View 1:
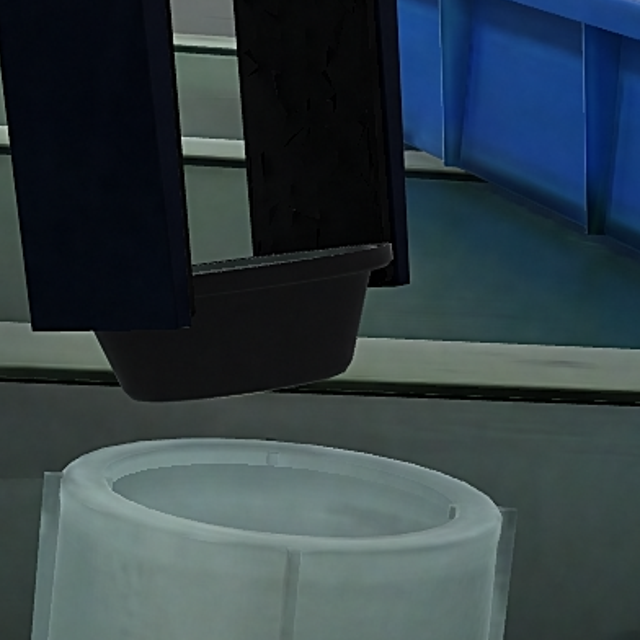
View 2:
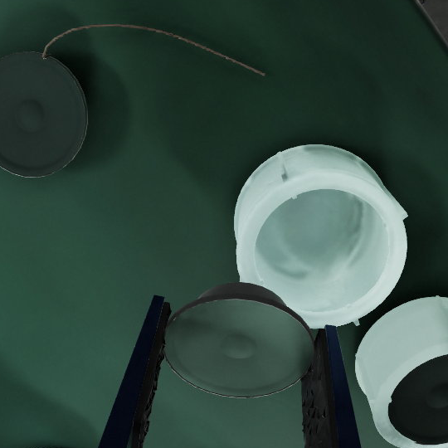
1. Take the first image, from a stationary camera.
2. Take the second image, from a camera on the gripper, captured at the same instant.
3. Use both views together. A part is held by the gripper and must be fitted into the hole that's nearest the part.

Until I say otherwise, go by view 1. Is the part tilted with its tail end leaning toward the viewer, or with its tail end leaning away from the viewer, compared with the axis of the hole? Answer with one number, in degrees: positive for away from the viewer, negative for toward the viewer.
8

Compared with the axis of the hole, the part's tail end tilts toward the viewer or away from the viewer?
Away

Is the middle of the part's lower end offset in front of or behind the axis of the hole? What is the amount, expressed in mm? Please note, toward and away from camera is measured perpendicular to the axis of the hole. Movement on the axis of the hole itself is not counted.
35.2 mm behind

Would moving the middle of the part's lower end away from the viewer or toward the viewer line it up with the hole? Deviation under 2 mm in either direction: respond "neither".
Toward

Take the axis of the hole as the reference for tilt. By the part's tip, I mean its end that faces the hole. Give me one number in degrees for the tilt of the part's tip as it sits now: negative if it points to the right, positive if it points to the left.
-13°

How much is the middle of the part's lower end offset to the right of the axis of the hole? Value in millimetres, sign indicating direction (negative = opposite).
-7.5

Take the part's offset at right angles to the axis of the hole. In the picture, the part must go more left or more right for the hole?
More right
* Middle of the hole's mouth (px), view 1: (282, 489)
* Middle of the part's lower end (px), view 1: (240, 392)
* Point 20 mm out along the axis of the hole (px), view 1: (295, 351)
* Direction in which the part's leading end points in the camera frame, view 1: [0.13, 0.99, 0.10]
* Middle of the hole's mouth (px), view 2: (323, 255)
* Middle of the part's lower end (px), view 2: (241, 313)
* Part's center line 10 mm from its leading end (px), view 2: (239, 333)
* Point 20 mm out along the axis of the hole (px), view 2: (330, 279)
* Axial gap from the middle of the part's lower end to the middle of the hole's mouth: 6.0 mm
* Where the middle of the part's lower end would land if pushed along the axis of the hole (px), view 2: (241, 305)
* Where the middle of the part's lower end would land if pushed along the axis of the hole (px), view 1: (236, 431)

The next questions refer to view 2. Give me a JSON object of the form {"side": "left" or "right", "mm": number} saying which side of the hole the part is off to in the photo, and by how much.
{"side": "left", "mm": 31.7}

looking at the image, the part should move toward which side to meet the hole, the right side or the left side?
the right side
